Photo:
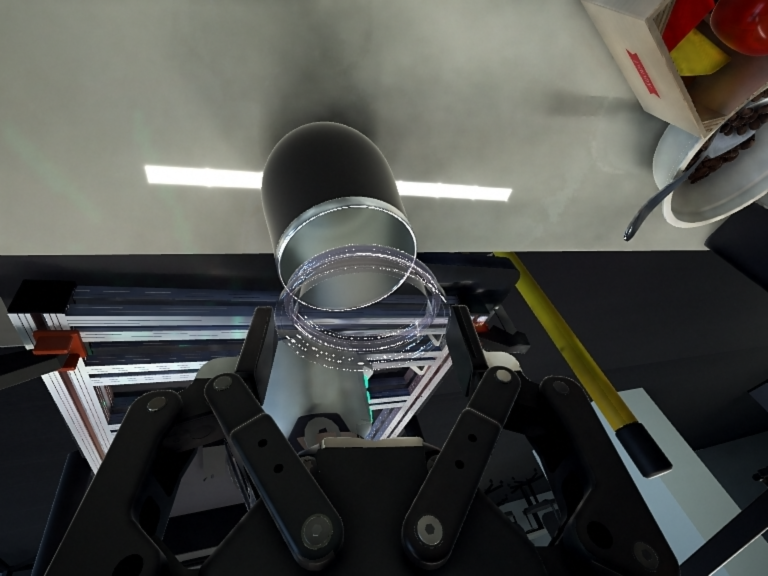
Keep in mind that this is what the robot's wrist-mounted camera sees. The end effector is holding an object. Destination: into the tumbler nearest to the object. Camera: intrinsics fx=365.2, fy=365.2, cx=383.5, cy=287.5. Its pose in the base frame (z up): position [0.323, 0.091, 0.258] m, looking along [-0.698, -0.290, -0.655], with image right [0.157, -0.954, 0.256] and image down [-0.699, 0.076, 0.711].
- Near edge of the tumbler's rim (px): [333, 210]
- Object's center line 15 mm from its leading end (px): [363, 323]
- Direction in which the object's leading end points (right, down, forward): [-0.05, -0.74, 0.67]
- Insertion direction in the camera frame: [-0.26, -0.71, 0.65]
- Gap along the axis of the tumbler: 33.6 mm
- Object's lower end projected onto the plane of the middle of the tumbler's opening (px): [349, 252]
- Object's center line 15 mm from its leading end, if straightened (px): [370, 322]
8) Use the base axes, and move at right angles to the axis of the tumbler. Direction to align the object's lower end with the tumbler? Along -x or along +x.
-x
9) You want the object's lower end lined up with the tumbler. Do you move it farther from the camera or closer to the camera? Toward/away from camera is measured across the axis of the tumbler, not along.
Farther
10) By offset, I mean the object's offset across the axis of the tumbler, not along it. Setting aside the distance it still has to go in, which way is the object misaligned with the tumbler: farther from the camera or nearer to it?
Nearer
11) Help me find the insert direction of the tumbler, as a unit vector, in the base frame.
[0.00, 0.00, -1.00]
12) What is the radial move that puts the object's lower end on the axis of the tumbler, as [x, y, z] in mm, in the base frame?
[-8.8, -1.1, 0.0]
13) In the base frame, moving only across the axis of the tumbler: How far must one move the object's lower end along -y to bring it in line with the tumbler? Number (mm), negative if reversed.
+1.1
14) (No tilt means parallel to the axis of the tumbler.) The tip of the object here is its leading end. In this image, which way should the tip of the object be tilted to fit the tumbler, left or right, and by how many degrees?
Left, 12 degrees
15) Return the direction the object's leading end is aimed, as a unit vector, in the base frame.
[0.04, -0.20, -0.98]
